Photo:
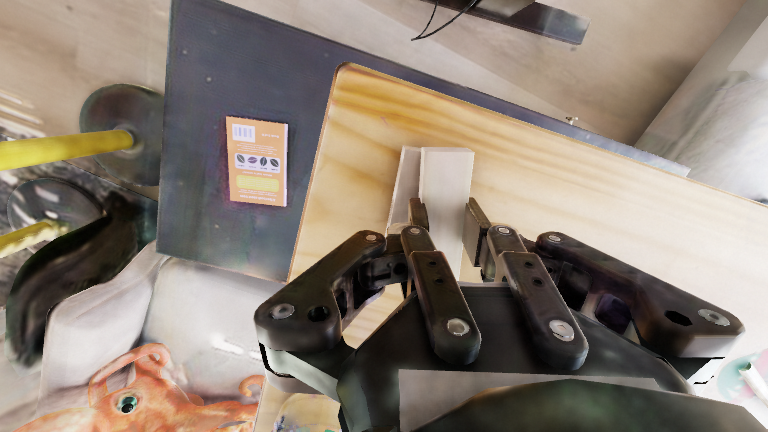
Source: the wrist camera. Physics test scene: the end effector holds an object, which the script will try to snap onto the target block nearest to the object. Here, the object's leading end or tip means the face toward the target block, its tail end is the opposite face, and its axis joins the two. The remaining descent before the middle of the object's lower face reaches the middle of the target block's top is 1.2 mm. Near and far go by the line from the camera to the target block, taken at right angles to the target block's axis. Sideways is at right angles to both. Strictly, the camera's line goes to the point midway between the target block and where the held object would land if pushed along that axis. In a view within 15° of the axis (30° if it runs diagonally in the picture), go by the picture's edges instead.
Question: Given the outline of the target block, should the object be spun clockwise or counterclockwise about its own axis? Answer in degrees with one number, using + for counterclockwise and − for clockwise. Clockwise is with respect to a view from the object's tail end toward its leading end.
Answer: -9

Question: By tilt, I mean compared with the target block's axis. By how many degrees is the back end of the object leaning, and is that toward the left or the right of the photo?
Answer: 2°, toward the left.
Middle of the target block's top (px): (412, 216)
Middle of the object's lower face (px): (438, 212)
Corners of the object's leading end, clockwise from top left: (421, 146), (467, 147), (453, 269), (414, 268)
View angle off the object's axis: 23°
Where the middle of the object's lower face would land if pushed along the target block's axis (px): (438, 212)
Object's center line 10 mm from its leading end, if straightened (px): (442, 219)
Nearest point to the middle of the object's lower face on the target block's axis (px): (413, 217)
